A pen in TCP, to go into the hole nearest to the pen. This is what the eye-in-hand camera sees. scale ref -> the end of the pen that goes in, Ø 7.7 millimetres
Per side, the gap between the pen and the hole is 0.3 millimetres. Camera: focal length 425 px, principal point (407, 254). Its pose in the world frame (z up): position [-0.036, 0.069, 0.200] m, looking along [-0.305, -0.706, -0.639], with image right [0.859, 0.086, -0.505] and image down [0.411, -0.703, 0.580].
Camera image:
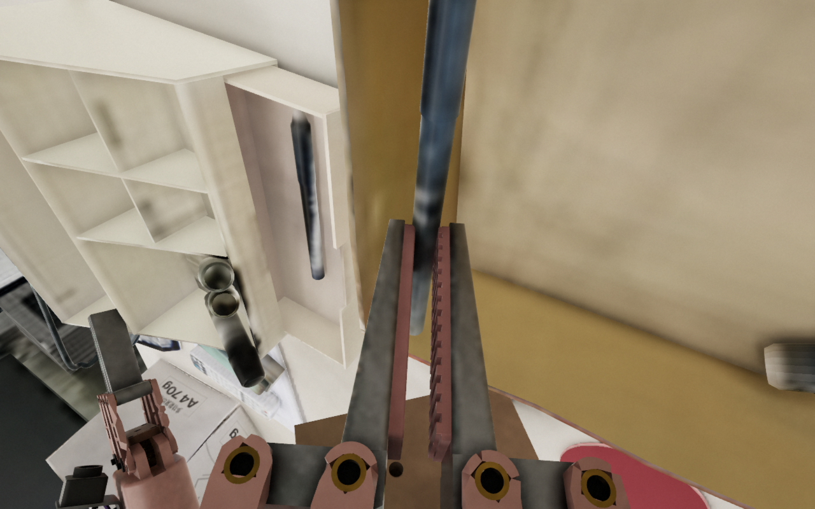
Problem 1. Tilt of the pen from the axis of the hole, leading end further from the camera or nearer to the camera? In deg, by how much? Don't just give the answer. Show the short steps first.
Leading end at (413, 328)
50 mm back along its center line: (423, 243)
If it were straight, that would be at (426, 230)
The difference has a component of 12.5 px nearer to the camera
At about 2.22 px/mm, that's 12.5 / 2.22 = 5.6 mm
Its back end leans asin(5.6 / 50) = 6° that way, so its leading end points further from the camera
Answer: Further, 6°

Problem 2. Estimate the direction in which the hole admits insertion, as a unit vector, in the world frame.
[0.02, -1.00, 0.00]

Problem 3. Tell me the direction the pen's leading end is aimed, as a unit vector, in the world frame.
[-0.02, -0.99, -0.10]

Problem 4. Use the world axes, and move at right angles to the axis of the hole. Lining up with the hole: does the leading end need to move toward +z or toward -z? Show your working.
Move to the right ≈ 0.4 mm, along [0.92, 0.02, -0.40]
Move further from the camera ≈ -9.0 mm, along [-0.40, -0.01, -0.92]
z: 0.4 × -0.4 + -9.0 × -0.92 = 8.1 mm
Answer: +z

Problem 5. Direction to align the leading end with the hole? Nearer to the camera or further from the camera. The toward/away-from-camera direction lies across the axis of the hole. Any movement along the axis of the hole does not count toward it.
Nearer

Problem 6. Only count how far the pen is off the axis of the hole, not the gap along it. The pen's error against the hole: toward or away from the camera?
Away

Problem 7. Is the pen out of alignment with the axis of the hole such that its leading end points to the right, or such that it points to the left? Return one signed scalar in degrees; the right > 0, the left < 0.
0

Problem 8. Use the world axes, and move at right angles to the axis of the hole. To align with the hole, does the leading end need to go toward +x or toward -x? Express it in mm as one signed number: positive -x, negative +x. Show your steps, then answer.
Move to the right ≈ 0.4 mm, along [0.92, 0.02, -0.40]
Move further from the camera ≈ -9.0 mm, along [-0.40, -0.01, -0.92]
x: 0.4 × 0.92 + -9.0 × -0.4 = 4.0 mm
Answer: -4.0
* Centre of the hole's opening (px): (396, 469)
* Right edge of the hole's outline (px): (403, 470)
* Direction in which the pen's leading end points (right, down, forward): [-0.05, 0.63, 0.77]
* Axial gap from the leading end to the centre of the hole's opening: 125.4 mm
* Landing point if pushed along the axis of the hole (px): (397, 453)
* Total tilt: 6°
